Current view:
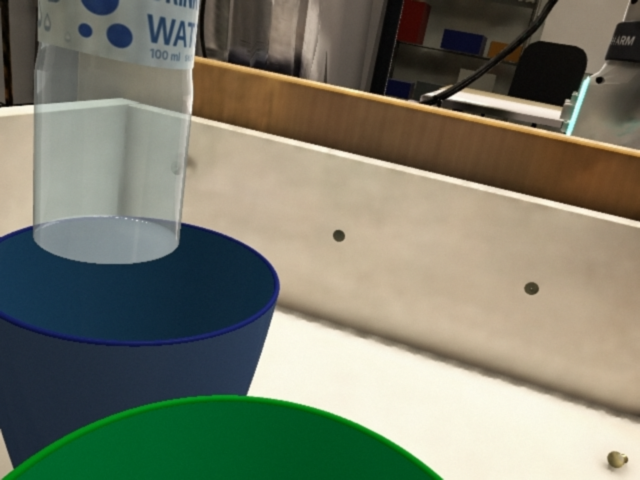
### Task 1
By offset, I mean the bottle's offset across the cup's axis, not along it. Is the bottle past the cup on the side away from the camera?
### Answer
Yes

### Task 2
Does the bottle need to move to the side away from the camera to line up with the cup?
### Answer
No

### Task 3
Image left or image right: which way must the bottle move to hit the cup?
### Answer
Image right
